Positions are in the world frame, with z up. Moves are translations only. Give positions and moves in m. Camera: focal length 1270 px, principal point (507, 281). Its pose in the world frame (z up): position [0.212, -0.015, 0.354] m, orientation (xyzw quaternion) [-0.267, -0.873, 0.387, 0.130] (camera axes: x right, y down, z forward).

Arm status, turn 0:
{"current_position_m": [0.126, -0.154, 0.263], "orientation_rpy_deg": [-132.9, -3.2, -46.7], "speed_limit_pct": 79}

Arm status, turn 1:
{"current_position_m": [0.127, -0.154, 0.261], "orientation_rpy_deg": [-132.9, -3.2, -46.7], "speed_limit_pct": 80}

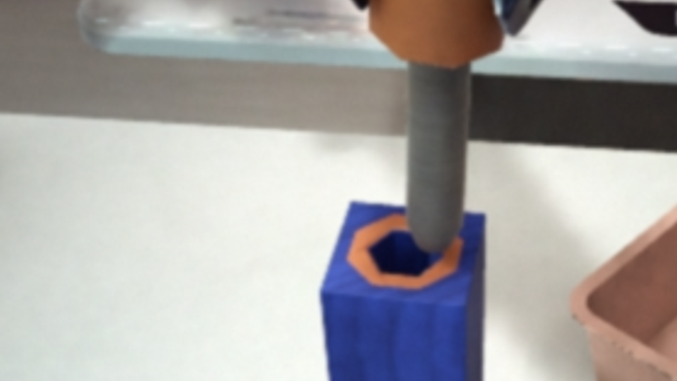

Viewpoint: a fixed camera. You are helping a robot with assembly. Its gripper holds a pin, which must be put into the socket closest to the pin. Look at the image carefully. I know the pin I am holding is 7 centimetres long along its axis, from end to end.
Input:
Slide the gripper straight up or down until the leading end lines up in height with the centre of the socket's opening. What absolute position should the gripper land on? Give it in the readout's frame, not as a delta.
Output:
[0.127, -0.154, 0.255]

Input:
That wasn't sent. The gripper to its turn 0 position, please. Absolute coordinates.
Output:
[0.126, -0.154, 0.263]
